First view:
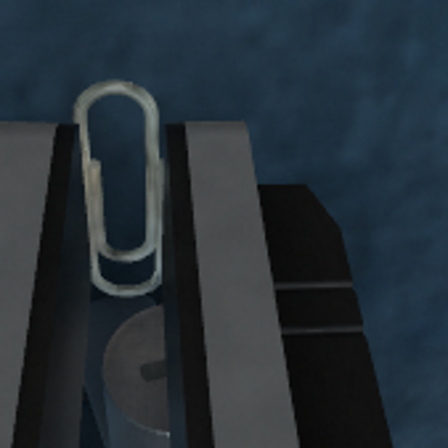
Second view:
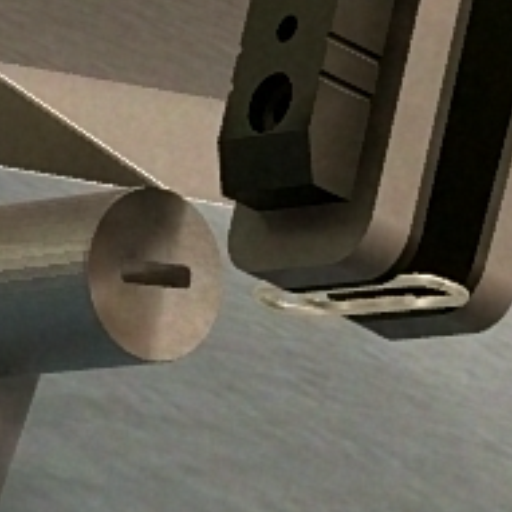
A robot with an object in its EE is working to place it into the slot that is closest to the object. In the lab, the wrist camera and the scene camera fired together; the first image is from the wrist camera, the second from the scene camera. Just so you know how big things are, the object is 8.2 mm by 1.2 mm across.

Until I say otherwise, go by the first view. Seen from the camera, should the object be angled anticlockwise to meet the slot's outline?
Yes

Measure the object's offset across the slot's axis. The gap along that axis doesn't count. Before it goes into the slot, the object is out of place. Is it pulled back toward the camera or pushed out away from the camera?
Pushed out

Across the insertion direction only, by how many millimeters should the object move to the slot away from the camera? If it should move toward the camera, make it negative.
-2.0 mm

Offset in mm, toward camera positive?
-2.0 mm

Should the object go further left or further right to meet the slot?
right

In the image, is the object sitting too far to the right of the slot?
No

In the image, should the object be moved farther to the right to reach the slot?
Yes
